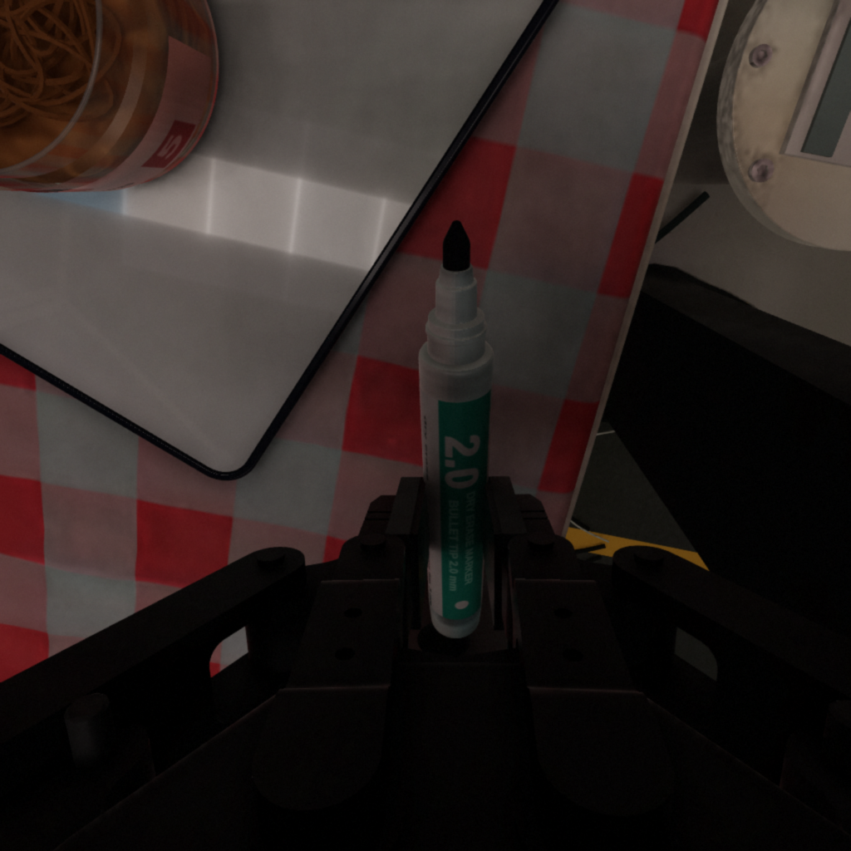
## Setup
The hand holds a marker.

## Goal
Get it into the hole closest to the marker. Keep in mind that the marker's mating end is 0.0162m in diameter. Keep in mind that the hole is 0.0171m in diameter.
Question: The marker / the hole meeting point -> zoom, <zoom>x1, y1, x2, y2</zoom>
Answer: <zoom>270, 380, 590, 700</zoom>
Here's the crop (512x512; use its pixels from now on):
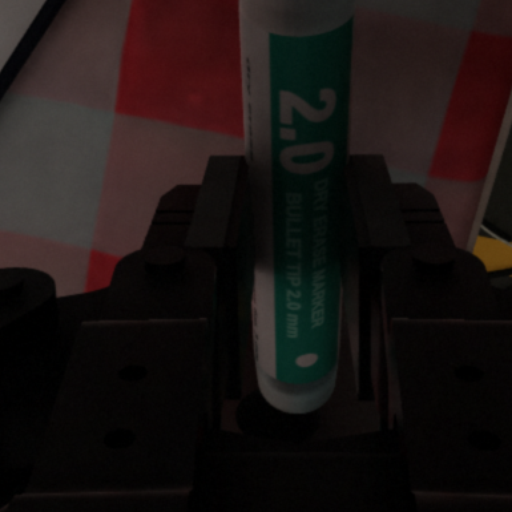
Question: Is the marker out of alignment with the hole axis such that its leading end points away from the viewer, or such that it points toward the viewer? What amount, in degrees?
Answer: 17 degrees away
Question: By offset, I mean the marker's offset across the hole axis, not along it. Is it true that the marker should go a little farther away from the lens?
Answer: No
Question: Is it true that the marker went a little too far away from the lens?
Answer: Yes
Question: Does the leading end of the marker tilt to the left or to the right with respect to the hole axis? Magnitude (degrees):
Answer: 1 degree right
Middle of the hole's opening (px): [278, 414]
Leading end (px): [296, 382]
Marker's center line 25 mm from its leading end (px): [296, 303]
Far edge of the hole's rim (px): [278, 385]
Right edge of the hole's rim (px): [321, 416]
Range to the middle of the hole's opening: 20.2 cm
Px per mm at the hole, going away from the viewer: 3.5
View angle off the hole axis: 48 degrees
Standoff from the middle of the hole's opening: 6.9 mm
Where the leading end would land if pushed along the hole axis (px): [296, 409]
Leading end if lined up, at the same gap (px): [278, 387]
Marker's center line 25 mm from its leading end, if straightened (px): [297, 275]
